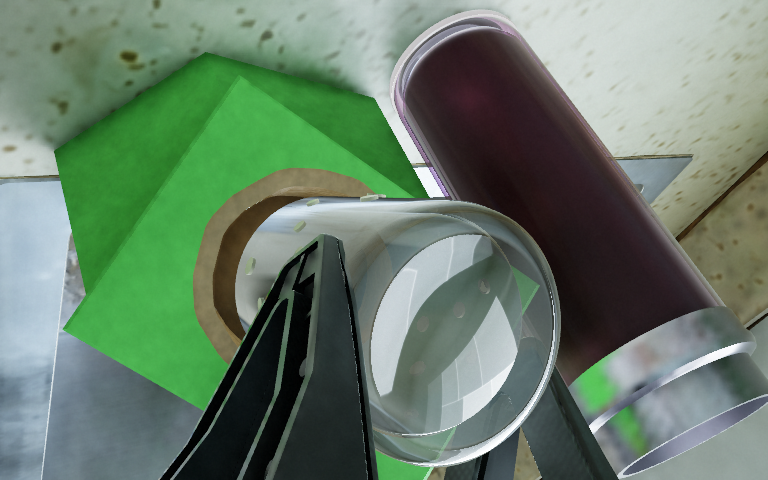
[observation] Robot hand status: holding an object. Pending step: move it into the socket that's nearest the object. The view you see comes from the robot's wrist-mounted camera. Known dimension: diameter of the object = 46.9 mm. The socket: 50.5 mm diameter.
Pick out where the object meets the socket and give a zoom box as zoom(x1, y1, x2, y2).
zoom(160, 110, 530, 480)
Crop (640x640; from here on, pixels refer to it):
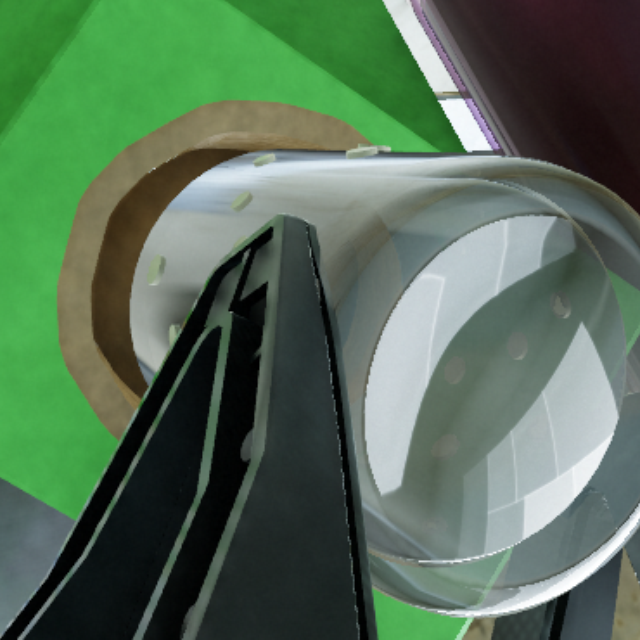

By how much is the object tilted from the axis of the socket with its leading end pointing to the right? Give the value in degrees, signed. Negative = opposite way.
-13

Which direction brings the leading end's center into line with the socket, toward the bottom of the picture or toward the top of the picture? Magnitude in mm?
0.0 mm

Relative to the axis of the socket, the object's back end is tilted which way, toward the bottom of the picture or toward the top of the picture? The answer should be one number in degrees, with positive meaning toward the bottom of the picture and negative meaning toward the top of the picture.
6

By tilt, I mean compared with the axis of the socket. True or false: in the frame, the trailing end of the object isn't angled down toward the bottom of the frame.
False
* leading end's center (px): (275, 300)
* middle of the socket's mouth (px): (258, 295)
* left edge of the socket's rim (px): (88, 297)
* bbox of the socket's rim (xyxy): [91, 132, 414, 458]
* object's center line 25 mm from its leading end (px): (354, 331)
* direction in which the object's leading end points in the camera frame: [-0.47, -0.10, 0.88]

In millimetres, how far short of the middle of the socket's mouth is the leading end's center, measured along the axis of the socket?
Hard to tell when looking along the axis: probably 3 to 24 mm. A look from the side would settle it.
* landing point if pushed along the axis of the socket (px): (258, 295)
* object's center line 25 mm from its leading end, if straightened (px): (310, 311)
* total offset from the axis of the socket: 0.0 mm
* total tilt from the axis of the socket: 14°
